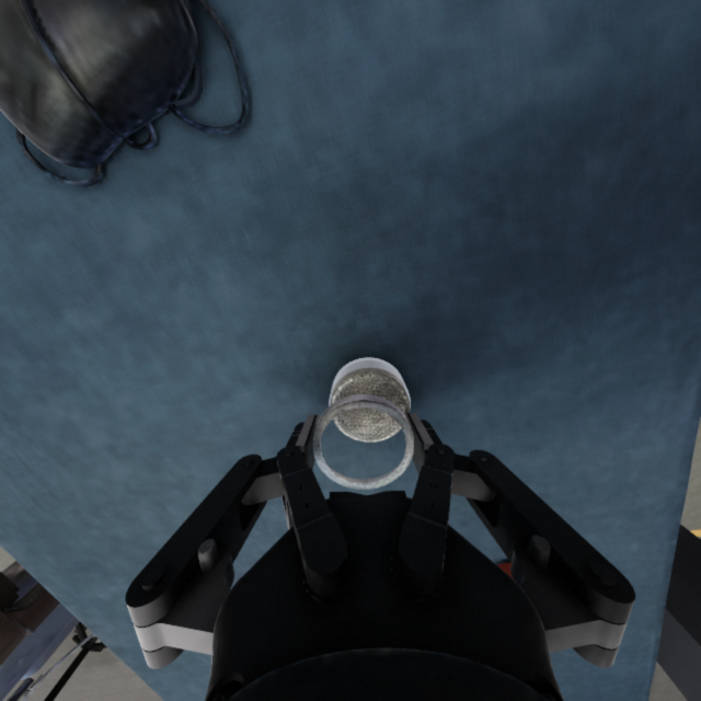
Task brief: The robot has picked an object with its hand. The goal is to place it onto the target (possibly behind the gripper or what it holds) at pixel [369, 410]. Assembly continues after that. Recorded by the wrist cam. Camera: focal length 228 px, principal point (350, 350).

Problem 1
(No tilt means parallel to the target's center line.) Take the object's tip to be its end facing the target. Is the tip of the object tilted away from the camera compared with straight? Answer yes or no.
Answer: yes

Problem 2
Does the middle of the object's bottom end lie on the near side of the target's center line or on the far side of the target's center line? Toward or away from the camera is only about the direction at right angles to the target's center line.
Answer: far side

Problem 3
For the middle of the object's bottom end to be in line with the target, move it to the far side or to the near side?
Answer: near side

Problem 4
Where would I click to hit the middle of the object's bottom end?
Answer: (362, 439)

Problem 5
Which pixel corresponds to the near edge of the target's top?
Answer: (368, 373)

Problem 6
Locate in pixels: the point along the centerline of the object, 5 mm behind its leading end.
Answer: (363, 444)

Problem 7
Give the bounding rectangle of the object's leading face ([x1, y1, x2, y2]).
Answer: [314, 394, 411, 480]

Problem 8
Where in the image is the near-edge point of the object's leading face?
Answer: (360, 394)

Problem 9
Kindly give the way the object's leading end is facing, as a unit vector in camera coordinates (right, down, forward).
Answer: [0.01, -0.23, 0.97]

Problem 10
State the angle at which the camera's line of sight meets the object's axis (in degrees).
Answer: 34

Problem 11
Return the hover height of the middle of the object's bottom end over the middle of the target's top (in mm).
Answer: 17.6

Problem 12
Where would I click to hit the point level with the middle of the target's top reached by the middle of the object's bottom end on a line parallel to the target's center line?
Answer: (362, 422)
